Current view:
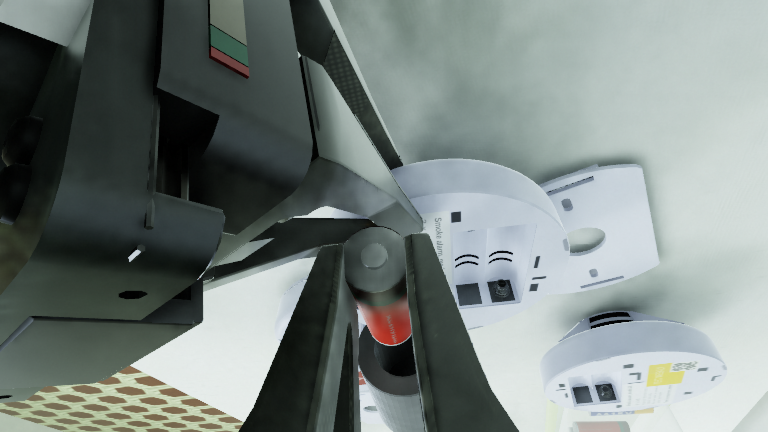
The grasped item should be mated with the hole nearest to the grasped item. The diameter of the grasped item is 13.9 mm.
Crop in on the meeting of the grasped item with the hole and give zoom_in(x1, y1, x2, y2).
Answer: zoom_in(290, 152, 570, 432)
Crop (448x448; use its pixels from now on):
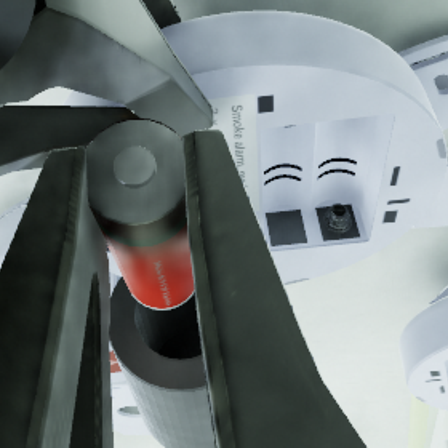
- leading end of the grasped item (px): (162, 271)
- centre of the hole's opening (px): (181, 311)
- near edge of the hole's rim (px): (191, 358)
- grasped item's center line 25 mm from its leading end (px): (151, 230)
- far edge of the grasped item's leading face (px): (154, 236)
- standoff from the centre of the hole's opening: 8.4 mm
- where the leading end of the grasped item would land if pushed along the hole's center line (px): (167, 292)
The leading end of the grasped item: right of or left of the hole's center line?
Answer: left
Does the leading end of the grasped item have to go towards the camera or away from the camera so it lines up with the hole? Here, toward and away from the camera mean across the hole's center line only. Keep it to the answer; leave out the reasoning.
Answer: towards
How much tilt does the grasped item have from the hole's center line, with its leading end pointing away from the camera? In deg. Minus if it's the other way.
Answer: 14
